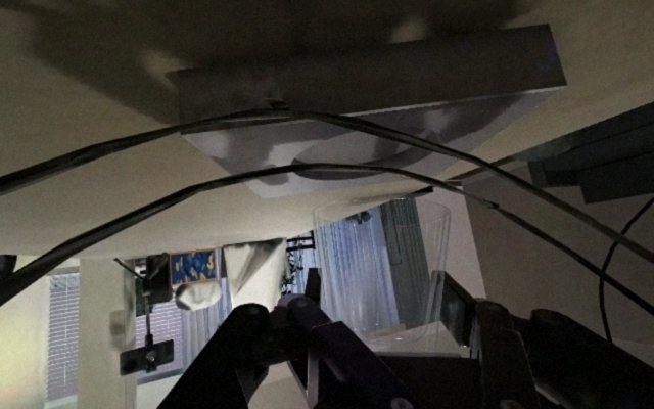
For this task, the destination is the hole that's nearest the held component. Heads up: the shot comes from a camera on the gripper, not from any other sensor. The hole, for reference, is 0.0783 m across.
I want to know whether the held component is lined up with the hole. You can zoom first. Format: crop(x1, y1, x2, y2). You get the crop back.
crop(210, 9, 610, 409)
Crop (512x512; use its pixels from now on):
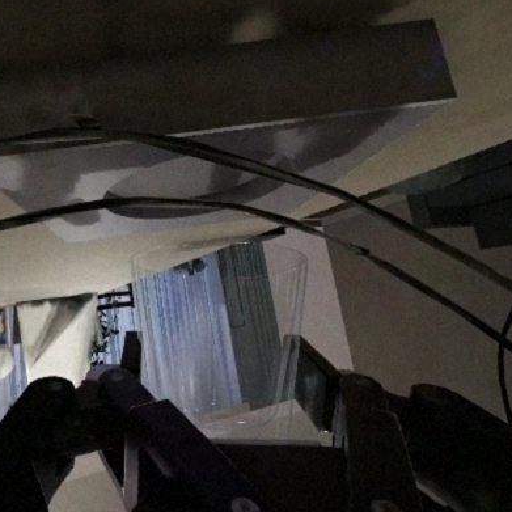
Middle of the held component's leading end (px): x=214, y=263
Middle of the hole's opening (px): x=196, y=192
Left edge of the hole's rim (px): x=107, y=209
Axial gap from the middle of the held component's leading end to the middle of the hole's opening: 29 mm
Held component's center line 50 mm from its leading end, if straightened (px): x=234, y=379
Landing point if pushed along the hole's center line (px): x=204, y=200

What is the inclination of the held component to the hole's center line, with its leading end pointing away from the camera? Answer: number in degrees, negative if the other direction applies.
6

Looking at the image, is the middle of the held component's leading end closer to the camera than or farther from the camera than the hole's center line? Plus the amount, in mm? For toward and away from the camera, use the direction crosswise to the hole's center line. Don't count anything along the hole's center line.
Farther, 15 mm

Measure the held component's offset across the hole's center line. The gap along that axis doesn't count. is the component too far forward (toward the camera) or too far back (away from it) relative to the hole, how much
too far back, 15 mm

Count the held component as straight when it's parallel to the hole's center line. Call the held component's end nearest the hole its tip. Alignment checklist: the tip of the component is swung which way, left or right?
right
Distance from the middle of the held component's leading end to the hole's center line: 15 mm
